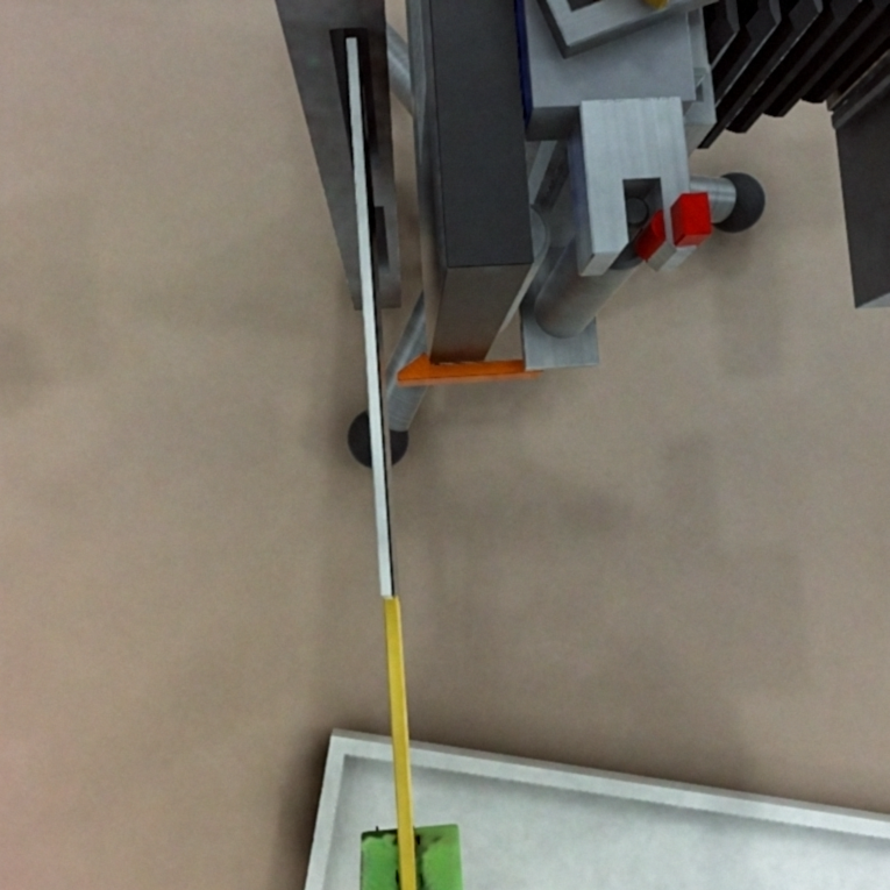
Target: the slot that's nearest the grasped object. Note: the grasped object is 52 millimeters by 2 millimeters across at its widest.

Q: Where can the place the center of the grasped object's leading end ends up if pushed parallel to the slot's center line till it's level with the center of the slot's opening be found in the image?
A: x=360, y=106

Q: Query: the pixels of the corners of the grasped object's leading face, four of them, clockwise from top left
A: x=346, y=37, x=359, y=36, x=373, y=191, x=364, y=191

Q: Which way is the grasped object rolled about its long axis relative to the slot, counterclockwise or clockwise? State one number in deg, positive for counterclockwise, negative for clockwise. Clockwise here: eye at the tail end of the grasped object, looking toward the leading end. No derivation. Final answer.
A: 0

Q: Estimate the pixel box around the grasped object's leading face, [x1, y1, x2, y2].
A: [346, 36, 373, 191]

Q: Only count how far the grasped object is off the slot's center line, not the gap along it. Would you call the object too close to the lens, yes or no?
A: Yes

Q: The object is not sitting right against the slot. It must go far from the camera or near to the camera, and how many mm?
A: Far from the camera, by 1.5 mm.

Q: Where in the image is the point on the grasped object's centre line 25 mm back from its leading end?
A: x=369, y=250

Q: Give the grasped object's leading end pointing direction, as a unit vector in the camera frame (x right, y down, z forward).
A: [-0.08, -0.98, 0.20]

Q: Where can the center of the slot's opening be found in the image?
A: x=358, y=110

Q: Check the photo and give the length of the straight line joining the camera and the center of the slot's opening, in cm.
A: 18.5 cm

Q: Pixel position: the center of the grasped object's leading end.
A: x=361, y=125

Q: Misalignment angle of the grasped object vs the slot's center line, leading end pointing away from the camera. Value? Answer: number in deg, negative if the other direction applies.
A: +6

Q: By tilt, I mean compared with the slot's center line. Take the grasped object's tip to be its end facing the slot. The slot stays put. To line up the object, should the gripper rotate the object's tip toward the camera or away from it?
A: Rotate the tip 6° toward the camera.
